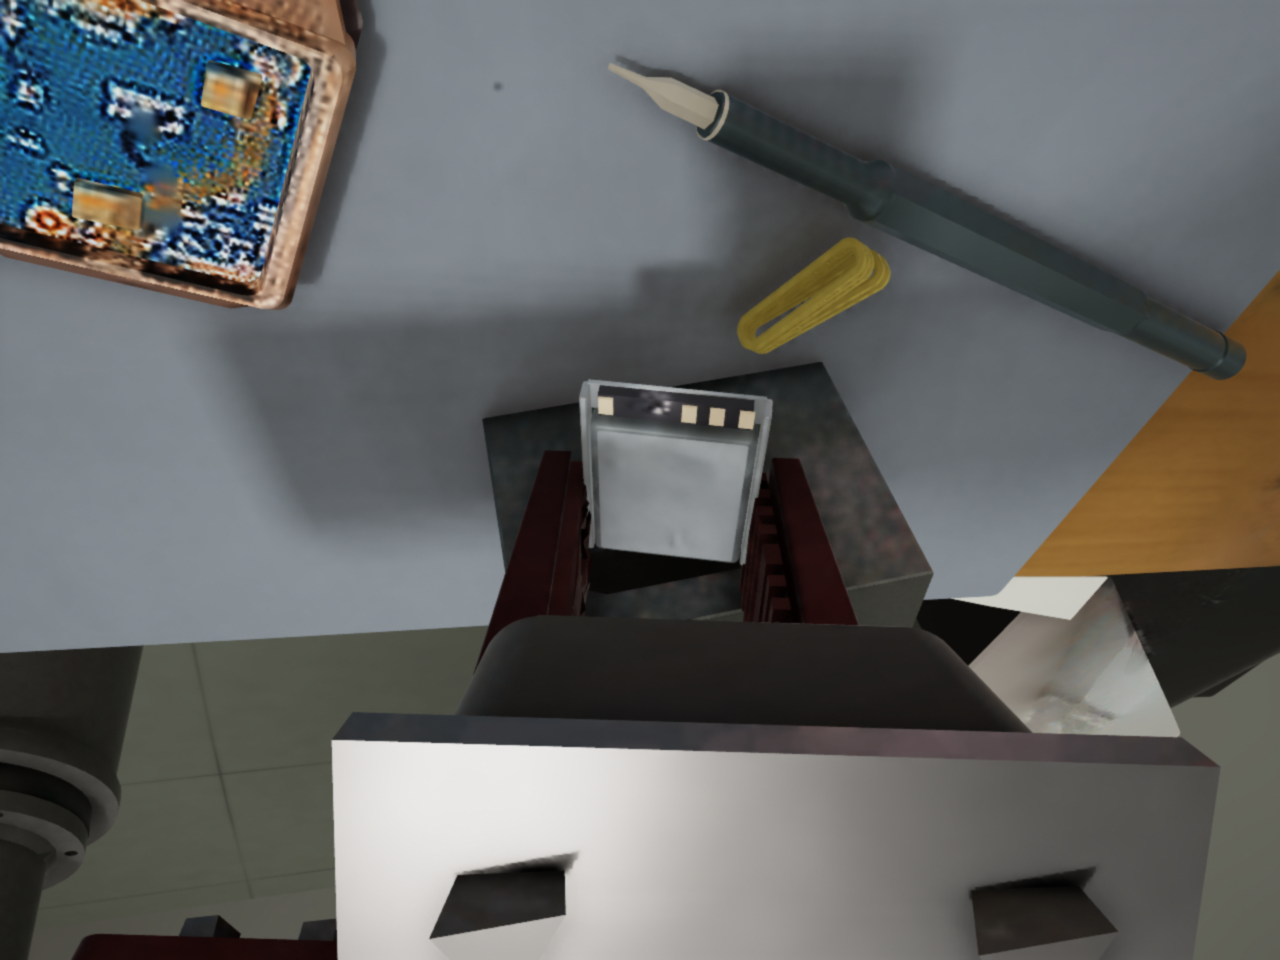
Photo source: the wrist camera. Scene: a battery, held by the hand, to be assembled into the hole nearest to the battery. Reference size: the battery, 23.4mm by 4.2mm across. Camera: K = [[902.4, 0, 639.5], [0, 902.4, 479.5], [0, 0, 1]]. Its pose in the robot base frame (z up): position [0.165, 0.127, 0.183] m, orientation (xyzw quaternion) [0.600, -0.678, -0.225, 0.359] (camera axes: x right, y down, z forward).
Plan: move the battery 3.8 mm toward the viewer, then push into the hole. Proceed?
No. That move goes the wrong way. Turn the battery 20° anticlockwise, as seen from its tail end. Move the battery 3.8 mm away from the viewer. Then slide it straight in.

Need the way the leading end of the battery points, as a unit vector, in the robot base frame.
[-1.00, 0.03, -0.01]

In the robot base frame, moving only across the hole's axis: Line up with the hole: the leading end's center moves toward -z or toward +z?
-z

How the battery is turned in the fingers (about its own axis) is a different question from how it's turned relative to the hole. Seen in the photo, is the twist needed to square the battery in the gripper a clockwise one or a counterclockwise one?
It's a counterclockwise twist.

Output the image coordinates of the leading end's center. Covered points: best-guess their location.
(667,550)

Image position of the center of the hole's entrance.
(668,559)

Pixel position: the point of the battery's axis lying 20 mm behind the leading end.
(672,459)

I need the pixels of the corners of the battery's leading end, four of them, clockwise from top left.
(590,531), (747,548), (746,570), (586,552)

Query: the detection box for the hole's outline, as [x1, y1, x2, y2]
[577, 523, 761, 598]

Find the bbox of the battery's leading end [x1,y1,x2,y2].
[586, 531, 747, 570]

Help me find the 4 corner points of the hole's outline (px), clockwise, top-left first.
(577,555), (745,523), (761,564), (587,598)

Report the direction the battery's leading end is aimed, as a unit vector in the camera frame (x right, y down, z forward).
[-0.01, 0.65, 0.76]

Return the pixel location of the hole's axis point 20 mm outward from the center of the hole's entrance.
(669,475)

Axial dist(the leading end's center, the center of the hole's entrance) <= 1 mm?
No

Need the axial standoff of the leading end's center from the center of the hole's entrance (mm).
7.5

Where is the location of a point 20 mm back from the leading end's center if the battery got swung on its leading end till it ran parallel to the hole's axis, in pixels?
(667,459)

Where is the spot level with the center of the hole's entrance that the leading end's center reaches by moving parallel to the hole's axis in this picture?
(666,579)

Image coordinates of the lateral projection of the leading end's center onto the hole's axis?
(669,530)

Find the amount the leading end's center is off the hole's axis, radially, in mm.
3.8
